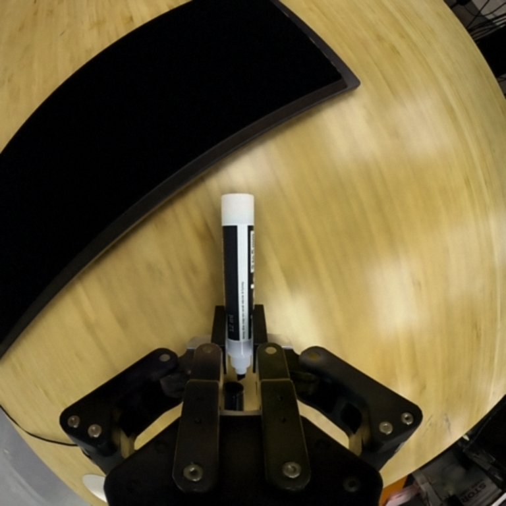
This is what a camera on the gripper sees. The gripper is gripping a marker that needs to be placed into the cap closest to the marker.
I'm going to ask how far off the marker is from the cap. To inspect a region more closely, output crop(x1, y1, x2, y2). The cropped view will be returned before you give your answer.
crop(210, 330, 310, 430)
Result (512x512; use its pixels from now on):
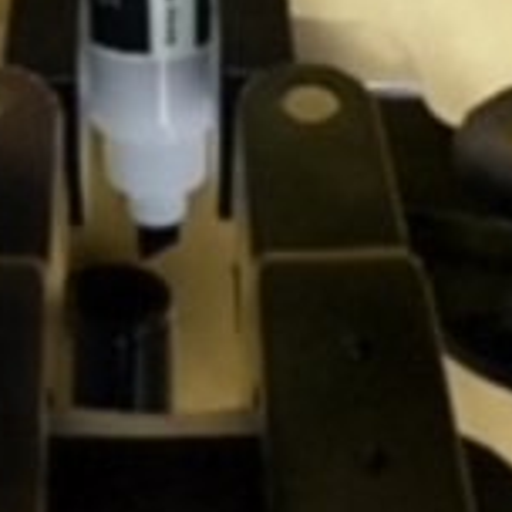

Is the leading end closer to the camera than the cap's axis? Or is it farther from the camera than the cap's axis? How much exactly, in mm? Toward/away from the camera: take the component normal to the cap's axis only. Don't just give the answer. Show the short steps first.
Leading end at x=152, y=256, cap at x=115, y=292
Gap along the axis ≈ 10.1 mm
Pushed straight in, it lands at x=148, y=317
Its miss has a component of 22.9 px closer to the camera
Scale that way ≈ 4.41 px/mm
Offset = 22.9 / 4.41 = 5.2 mm
=> Closer, 5.2 mm

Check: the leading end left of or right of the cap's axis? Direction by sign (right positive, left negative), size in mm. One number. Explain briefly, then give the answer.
Leading end at x=152, y=256, cap at x=115, y=292
Gap along the axis ≈ 10.1 mm
Pushed straight in, it lands at x=148, y=317
Its miss has a component of 33.6 px right
Scale that way ≈ 7.7 px/mm
Offset = 33.6 / 7.7 = 4.4 mm
=> 4.4

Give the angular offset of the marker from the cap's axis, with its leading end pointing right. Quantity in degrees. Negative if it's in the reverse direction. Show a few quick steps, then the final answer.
Leading end at x=152, y=256
30 mm back along its center line: x=145, y=47
If it were straight, that would be at x=167, y=49
The difference has a component of 21.9 px left
At about 8.61 px/mm, that's 21.9 / 8.61 = 2.5 mm
Its back end leans asin(2.5 / 30) = 5° that way, so its leading end points right
=> 5

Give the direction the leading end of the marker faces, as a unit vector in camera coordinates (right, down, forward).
[0.01, 1.00, 0.09]

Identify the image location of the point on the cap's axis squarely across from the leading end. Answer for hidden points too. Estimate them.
x=119, y=232
